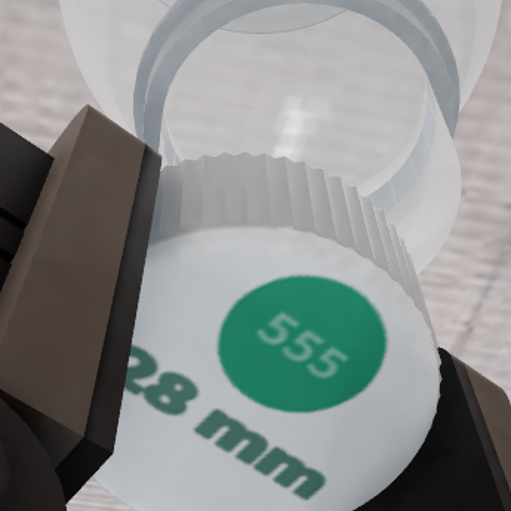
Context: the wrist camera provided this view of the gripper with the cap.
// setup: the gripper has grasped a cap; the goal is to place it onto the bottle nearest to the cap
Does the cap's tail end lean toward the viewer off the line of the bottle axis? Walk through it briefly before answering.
Leading end at (240, 310)
10 mm back along its center line: (240, 381)
If it were straight, that would be at (240, 392)
The difference has a component of 10.4 px toward the viewer
At about 9.02 px/mm, that's 10.4 / 9.02 = 1.2 mm
Its tail end leans asin(1.2 / 10) = 7° that way, so its leading end points away from the viewer
Final answer: Yes
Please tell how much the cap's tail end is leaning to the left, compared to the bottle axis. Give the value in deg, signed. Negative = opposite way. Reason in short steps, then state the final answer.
Leading end at (240, 310)
10 mm back along its center line: (240, 381)
If it were straight, that would be at (240, 392)
The difference has a component of 1.1 px to the right
At about 12.59 px/mm, that's 1.1 / 12.59 = 0.1 mm
Its tail end leans asin(0.1 / 10) = 1° that way, so its leading end points to the left
Final answer: -1
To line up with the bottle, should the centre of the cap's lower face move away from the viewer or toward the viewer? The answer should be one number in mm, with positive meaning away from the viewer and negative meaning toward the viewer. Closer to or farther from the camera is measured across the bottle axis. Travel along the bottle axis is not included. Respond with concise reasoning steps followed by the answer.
Leading end at (240, 310), bottle at (307, 201)
Gap along the axis ≈ 3.8 mm
Pushed straight on, it lands at (241, 283)
Its miss has a component of 79.5 px away from the viewer
Scale that way ≈ 9.12 px/mm
Offset = 79.5 / 9.12 = 8.7 mm
Final answer: -8.7
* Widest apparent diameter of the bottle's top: 307 px
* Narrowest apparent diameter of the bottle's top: 256 px
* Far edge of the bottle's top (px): (308, 318)
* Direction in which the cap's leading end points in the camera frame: [0.01, -0.51, 0.86]
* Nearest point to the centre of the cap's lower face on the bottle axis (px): (309, 227)
